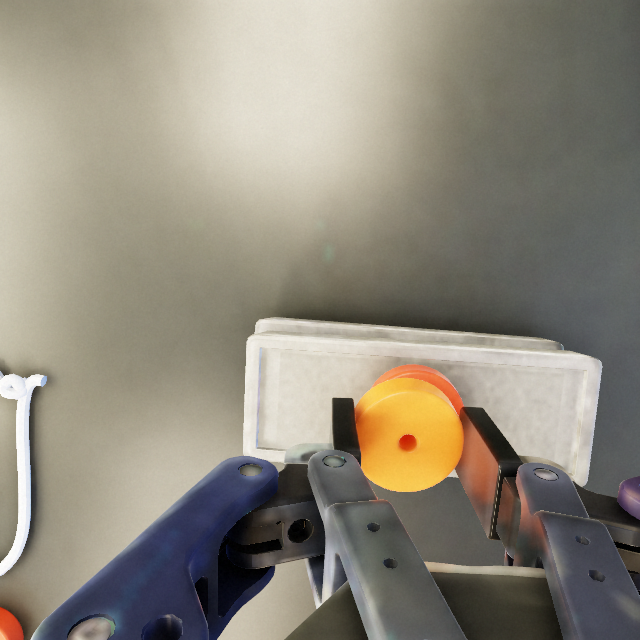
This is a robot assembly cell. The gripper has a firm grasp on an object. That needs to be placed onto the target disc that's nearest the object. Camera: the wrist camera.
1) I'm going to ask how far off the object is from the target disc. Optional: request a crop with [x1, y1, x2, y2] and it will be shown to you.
[280, 300, 510, 530]
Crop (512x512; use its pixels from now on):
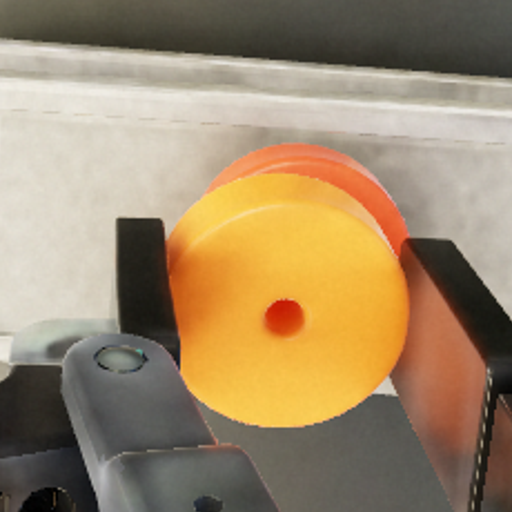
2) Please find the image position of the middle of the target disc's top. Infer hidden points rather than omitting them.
[301, 267]
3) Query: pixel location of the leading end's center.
[273, 281]
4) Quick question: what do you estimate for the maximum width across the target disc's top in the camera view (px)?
224 px
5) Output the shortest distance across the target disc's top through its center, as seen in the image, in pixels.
212 px
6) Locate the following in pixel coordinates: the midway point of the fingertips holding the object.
[275, 288]
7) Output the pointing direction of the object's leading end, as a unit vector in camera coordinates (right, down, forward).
[0.01, -0.26, 0.97]
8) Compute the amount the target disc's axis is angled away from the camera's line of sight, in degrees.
19 degrees
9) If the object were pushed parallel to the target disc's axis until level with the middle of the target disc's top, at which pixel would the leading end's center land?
[269, 257]
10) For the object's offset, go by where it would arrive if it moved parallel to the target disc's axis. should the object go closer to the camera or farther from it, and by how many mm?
farther from the camera, 2.5 mm
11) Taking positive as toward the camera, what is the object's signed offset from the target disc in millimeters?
+2.5 mm
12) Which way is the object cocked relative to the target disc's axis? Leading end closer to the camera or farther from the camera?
Closer
